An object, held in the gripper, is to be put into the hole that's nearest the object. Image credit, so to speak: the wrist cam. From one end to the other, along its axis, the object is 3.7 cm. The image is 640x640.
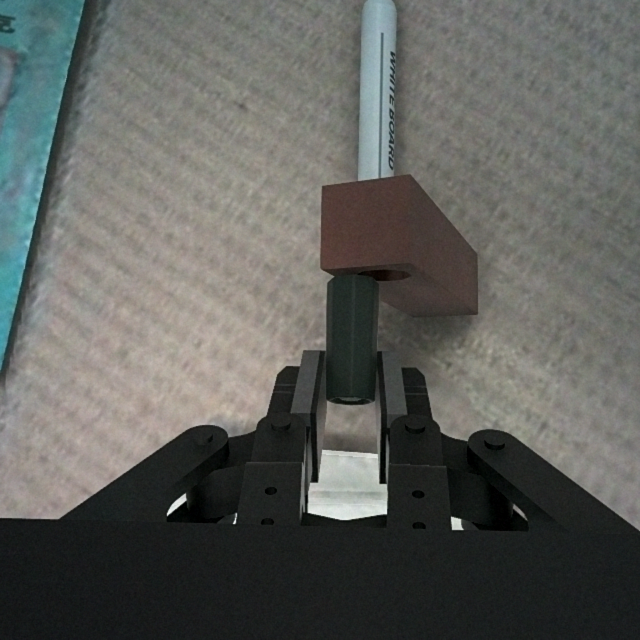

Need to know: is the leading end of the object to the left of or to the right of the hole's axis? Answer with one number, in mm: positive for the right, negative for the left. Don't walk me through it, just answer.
-9.3

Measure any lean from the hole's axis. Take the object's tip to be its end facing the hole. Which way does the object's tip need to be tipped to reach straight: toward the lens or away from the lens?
Toward the lens, by 9°.
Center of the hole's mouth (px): (383, 275)
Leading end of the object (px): (353, 283)
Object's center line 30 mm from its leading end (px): (351, 378)
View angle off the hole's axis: 78°
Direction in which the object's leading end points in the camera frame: [0.03, -0.95, 0.30]
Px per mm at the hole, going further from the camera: 0.7
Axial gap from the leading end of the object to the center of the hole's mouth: 2.5 mm
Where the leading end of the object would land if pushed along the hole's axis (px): (353, 275)
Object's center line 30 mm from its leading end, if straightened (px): (351, 381)
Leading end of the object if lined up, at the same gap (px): (383, 283)
